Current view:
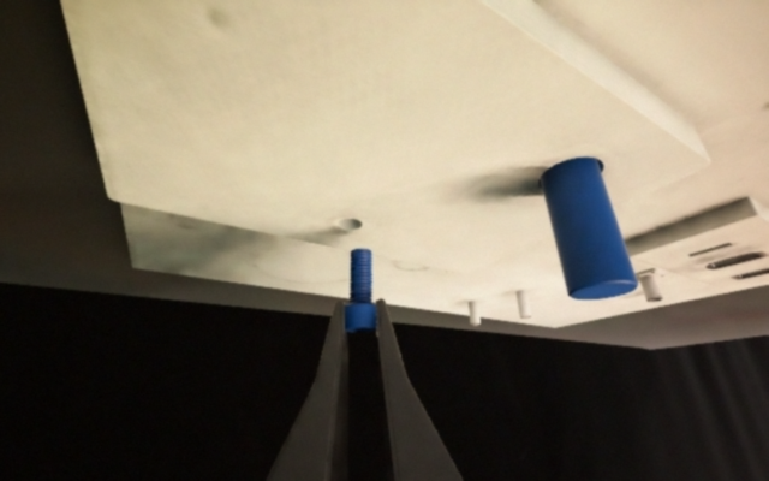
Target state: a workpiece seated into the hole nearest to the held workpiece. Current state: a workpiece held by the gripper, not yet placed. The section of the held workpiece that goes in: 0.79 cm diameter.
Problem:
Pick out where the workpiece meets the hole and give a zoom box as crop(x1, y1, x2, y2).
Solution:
crop(290, 170, 440, 320)
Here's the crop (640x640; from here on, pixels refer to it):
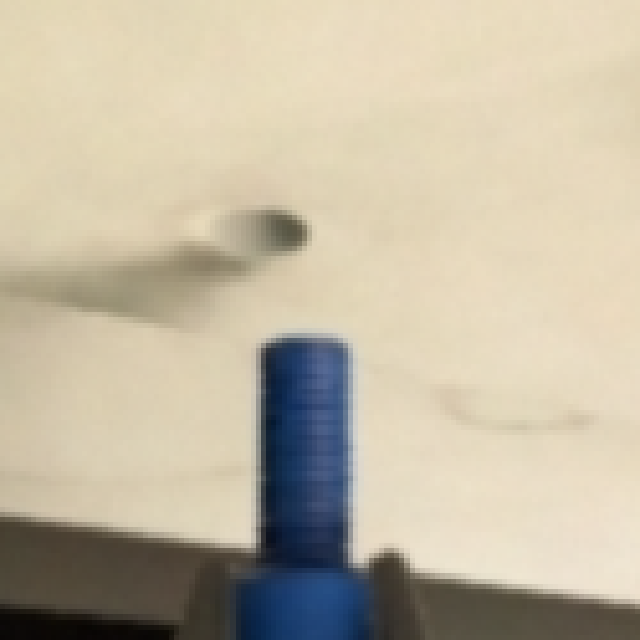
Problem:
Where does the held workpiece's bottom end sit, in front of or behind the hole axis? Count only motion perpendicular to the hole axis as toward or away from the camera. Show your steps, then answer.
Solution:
Leading end at (306, 351), hole at (257, 234)
Gap along the axis ≈ 10.0 mm
Pushed straight in, it lands at (308, 247)
Its miss has a component of 11.4 px away from the viewer
Scale that way ≈ 5.28 px/mm
Offset = 11.4 / 5.28 = 2.2 mm
Answer: behind
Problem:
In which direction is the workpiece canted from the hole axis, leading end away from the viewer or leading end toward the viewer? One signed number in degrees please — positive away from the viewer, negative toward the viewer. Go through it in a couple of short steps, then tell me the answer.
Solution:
Leading end at (306, 351)
20 mm back along its center line: (304, 585)
If it were straight, that would be at (302, 581)
The difference has a component of 4.3 px away from the viewer
At about 3.21 px/mm, that's 4.3 / 3.21 = 1.3 mm
Its back end leans asin(1.3 / 20) = 4° that way, so its leading end points toward the viewer
Answer: -4
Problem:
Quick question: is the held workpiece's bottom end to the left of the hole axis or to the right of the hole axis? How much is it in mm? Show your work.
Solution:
Leading end at (306, 351), hole at (257, 234)
Gap along the axis ≈ 10.0 mm
Pushed straight in, it lands at (308, 247)
Its miss has a component of 51.3 px to the right
Scale that way ≈ 11.45 px/mm
Offset = 51.3 / 11.45 = 4.5 mm
Answer: right, 4.5 mm
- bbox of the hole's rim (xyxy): [205, 209, 308, 257]
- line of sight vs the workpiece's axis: 70 degrees
